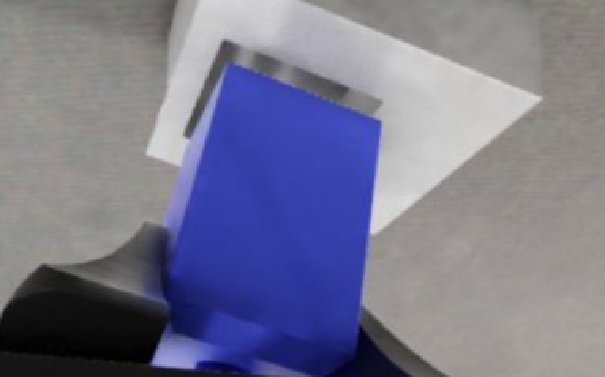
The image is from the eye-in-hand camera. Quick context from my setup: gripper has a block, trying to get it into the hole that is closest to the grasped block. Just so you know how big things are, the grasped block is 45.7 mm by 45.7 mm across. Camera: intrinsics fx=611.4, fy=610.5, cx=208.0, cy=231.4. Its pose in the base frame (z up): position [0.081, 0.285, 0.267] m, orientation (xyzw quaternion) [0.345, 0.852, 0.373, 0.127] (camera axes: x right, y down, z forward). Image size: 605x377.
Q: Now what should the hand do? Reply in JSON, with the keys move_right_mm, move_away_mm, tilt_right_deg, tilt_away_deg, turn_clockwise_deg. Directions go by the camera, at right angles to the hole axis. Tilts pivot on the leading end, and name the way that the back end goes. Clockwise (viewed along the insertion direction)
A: {"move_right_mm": -1.6, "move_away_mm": -0.7, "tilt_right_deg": 0, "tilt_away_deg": -1, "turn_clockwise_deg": -1}
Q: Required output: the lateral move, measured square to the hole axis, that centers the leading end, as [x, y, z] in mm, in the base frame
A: [0.5, -1.7, -0.2]
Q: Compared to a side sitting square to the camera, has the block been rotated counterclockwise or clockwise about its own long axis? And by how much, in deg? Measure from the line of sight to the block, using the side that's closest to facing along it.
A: 14.8° clockwise
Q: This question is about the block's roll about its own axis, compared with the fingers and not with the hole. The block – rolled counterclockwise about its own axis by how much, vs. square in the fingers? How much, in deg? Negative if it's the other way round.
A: -0.5
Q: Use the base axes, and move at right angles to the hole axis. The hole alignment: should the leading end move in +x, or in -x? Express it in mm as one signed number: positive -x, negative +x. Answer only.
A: -0.5
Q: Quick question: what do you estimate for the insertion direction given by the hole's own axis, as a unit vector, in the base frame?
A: [-0.36, 0.00, -0.93]
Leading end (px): (276,132)
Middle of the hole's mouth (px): (273,120)
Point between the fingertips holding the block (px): (235,279)
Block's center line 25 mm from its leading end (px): (261,201)
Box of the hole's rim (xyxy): [182, 38, 384, 184]
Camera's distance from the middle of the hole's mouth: 18.9 cm
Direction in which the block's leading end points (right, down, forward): [0.22, -0.86, 0.46]
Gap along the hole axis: 3.5 mm
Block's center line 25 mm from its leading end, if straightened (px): (261,200)
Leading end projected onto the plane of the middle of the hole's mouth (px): (278,123)
